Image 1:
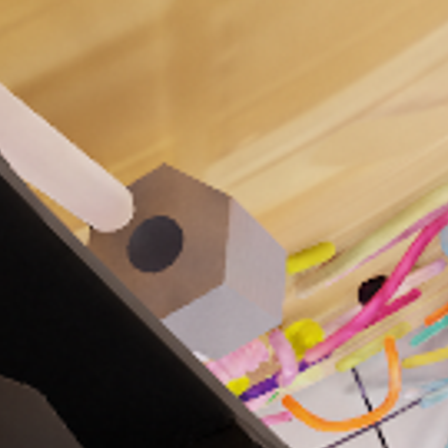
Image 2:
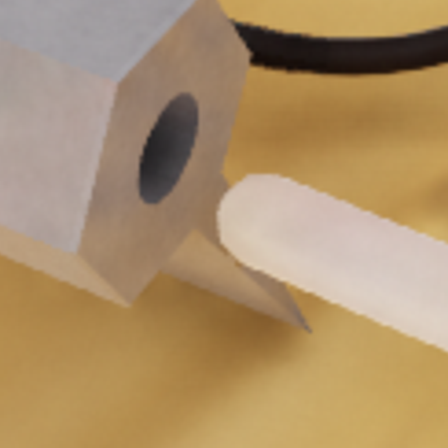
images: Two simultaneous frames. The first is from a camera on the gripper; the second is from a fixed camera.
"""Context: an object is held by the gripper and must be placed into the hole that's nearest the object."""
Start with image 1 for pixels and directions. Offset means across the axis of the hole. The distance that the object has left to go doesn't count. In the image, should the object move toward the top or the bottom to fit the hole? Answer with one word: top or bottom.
bottom
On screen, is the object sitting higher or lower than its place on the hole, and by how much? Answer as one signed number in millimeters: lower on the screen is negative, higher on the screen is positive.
+5.7 mm
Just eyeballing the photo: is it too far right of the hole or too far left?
It's too far left.
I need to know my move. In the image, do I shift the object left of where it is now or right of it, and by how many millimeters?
Right of it, 3.6 mm
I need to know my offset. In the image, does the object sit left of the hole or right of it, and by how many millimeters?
Left of it, 3.6 mm
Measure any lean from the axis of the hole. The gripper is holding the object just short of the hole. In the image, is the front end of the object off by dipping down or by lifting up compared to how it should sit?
down
